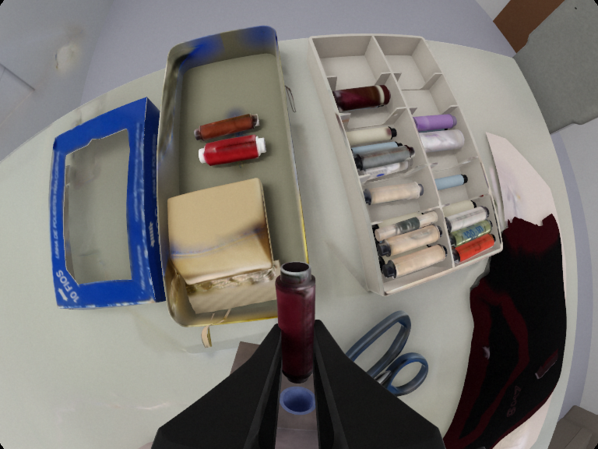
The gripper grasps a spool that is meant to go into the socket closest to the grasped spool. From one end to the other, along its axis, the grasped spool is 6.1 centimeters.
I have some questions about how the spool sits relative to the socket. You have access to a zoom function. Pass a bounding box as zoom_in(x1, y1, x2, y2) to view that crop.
zoom_in(210, 279, 380, 449)
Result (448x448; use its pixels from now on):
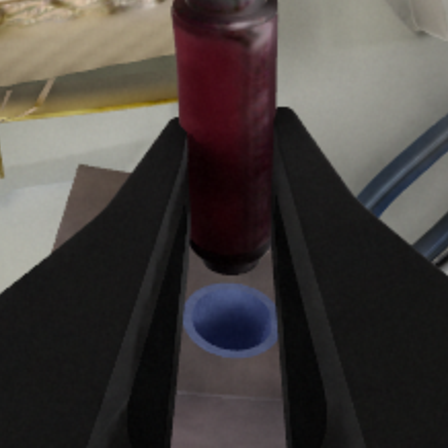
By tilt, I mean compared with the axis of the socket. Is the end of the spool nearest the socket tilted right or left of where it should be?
right
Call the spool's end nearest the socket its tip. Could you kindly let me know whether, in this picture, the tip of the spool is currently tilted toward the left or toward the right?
The tip is tilted toward the right.
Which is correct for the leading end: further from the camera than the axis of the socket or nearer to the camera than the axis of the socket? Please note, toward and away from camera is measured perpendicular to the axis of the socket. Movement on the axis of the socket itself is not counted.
nearer
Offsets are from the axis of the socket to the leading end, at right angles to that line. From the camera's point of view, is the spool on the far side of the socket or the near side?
The near side
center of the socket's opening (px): (232,319)
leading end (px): (231,254)
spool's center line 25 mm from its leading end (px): (229,157)
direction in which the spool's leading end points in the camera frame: [0.01, 0.97, 0.23]
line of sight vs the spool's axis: 43°
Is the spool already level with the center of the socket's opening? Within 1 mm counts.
no
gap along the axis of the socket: 23.8 mm
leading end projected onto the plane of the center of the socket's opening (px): (215,323)
